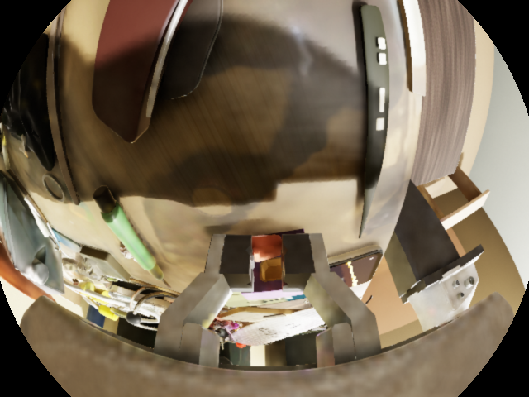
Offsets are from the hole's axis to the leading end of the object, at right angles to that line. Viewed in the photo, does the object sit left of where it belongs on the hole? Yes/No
Yes

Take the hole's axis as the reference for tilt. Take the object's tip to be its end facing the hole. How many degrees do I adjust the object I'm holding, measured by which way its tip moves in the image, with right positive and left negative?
5.0°

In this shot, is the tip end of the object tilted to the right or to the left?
It's tilted to the left.

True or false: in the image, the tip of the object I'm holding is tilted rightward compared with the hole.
False

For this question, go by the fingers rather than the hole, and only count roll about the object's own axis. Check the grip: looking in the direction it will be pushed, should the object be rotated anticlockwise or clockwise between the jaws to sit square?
It should be rotated clockwise between the jaws.

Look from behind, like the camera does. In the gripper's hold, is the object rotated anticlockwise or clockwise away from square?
It's rotated anticlockwise by 16.2 degrees.

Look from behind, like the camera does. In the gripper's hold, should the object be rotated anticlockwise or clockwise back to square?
It should be rotated clockwise by 16.2 degrees.

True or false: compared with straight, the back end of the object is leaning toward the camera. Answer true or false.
true

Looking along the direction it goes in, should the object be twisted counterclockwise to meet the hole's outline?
No.

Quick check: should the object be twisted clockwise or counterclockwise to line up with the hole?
clockwise

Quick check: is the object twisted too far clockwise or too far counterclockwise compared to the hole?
counterclockwise
